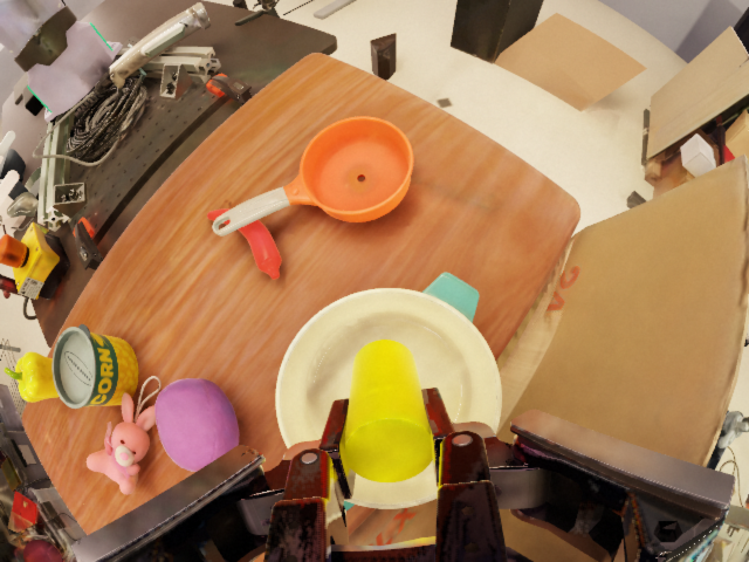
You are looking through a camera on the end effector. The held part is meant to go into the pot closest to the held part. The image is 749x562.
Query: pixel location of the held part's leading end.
(384, 367)
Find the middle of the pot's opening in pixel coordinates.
(389, 402)
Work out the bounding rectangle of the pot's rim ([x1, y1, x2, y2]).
[279, 292, 497, 505]
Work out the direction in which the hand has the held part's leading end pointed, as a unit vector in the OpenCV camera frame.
[0.00, -0.24, 0.97]
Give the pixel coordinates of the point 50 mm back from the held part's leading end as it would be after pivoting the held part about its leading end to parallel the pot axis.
(383, 367)
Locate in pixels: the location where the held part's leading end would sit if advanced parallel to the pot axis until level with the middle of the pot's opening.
(384, 367)
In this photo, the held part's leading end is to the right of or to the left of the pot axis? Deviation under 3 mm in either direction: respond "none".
none
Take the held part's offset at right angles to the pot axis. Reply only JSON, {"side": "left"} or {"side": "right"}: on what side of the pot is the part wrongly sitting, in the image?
{"side": "left"}
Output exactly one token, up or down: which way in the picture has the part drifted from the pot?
up
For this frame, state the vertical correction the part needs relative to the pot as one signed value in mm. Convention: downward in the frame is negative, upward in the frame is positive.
-18.4 mm
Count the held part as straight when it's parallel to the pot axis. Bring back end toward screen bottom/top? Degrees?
Toward screen top, 29°
